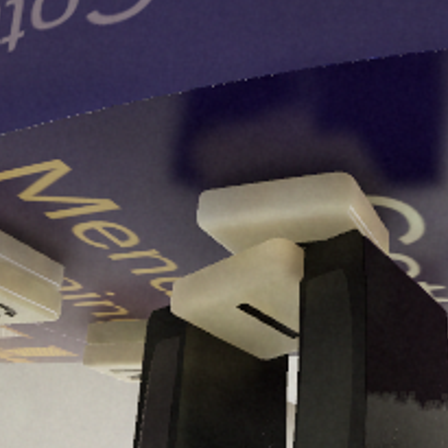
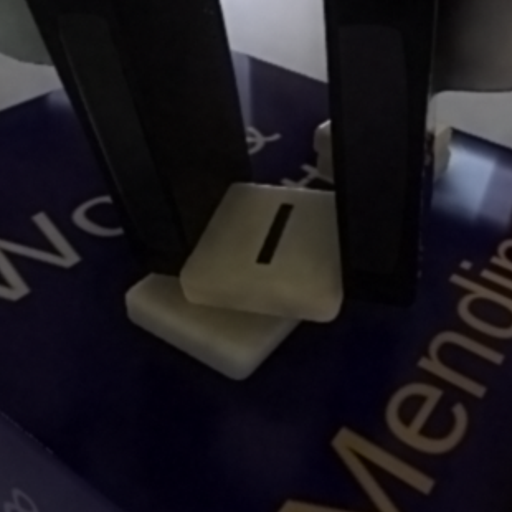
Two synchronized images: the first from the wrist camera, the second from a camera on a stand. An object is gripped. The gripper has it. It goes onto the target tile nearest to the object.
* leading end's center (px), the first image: (272, 291)
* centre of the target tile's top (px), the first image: (297, 246)
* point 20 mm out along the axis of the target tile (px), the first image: (288, 408)
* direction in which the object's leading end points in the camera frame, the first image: [0.02, -0.89, 0.45]
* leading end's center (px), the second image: (278, 257)
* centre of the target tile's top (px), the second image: (227, 283)
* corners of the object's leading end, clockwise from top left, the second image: (233, 202), (366, 217), (335, 325), (181, 302)
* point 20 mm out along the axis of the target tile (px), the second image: (227, 147)
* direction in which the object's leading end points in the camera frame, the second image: [0.06, 0.70, 0.71]
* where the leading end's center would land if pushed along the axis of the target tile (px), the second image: (277, 280)
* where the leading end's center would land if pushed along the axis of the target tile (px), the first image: (274, 262)
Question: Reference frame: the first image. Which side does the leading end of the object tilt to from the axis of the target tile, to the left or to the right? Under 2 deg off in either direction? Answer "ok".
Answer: ok
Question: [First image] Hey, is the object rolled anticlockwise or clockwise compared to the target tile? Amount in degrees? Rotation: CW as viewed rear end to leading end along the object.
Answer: anticlockwise, 18 deg
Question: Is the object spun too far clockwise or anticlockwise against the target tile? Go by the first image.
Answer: anticlockwise
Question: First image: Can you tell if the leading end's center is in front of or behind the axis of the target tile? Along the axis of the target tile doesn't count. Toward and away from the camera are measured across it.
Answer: behind
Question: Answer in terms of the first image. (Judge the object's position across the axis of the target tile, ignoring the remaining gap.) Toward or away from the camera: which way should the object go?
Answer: Toward the camera
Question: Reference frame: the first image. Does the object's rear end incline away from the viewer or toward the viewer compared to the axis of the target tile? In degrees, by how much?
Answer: toward, 11 deg
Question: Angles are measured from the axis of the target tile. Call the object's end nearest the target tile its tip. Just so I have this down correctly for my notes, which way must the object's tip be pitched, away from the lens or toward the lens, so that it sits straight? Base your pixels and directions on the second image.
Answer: Toward
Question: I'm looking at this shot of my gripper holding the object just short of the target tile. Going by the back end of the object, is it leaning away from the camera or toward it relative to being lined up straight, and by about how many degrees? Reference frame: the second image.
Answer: Toward the camera, 5°
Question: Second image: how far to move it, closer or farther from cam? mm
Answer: closer, 1 mm
